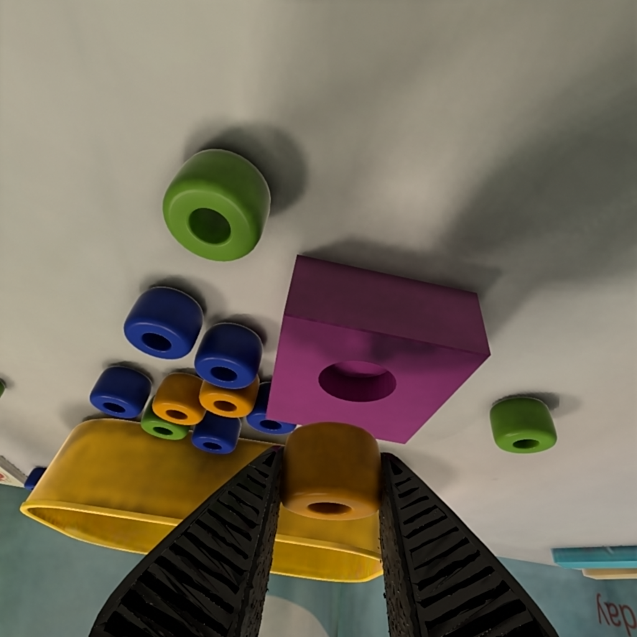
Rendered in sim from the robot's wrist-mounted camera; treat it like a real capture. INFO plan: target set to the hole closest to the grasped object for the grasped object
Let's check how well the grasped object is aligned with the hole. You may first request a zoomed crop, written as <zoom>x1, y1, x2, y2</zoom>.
<zoom>190, 210, 500, 520</zoom>
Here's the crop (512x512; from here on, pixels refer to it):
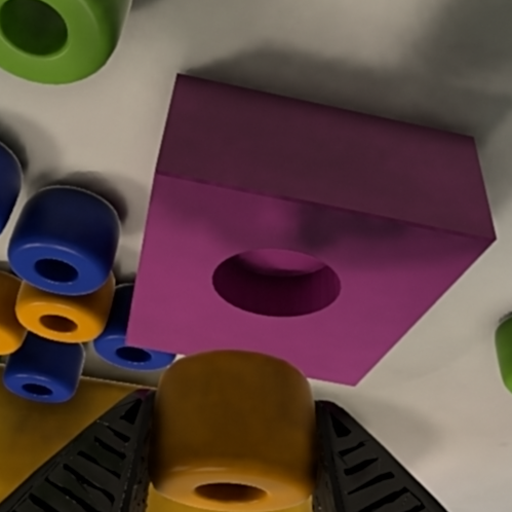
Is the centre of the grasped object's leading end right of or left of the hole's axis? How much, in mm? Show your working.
Leading end at (235, 378), hole at (275, 285)
Gap along the axis ≈ 28.2 mm
Pushed straight in, it lands at (247, 248)
Its miss has a component of 31.1 px left
Scale that way ≈ 4.61 px/mm
Offset = 31.1 / 4.61 = 6.7 mm
Answer: Left, 6.7 mm
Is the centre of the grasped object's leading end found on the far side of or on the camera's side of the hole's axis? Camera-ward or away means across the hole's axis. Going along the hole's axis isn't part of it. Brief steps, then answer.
Leading end at (235, 378), hole at (275, 285)
Gap along the axis ≈ 28.2 mm
Pushed straight in, it lands at (247, 248)
Its miss has a component of 34.3 px towards the camera
Scale that way ≈ 2.5 px/mm
Offset = 34.3 / 2.5 = 13.7 mm
Answer: Camera's side
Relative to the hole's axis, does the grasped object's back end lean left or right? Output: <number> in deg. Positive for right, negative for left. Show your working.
Leading end at (235, 378)
10 mm back along its center line: (233, 435)
If it were straight, that would be at (230, 435)
The difference has a component of 2.8 px right
At about 5.89 px/mm, that's 2.8 / 5.89 = 0.5 mm
Its back end leans asin(0.5 / 10) = 3° that way, so its leading end points left
Answer: 3
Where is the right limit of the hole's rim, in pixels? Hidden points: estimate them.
(340, 291)
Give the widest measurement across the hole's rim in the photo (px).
129 px
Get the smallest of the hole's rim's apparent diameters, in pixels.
67 px
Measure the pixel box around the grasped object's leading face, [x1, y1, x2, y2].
[162, 345, 309, 406]
